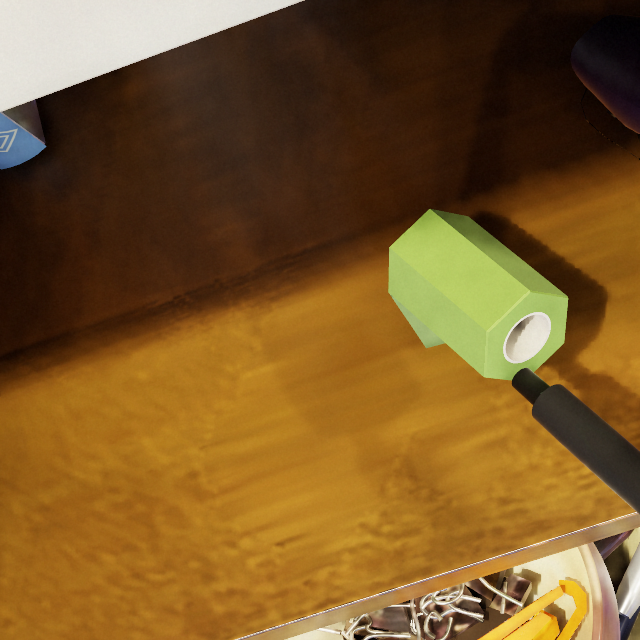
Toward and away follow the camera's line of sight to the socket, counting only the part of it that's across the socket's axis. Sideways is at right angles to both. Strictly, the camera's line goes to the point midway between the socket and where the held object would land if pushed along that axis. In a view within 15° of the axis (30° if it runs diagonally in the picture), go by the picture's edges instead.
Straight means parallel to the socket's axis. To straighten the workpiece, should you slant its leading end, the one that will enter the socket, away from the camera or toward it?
away
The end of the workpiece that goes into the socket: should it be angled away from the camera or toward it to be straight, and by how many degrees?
Away from the camera, 5°
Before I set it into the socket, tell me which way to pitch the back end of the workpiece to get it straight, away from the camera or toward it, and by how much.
Toward the camera by 5°
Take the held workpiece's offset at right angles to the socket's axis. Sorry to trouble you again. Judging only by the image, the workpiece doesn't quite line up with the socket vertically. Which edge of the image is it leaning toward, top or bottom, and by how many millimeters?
Bottom, 8 mm
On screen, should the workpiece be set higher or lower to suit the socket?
higher
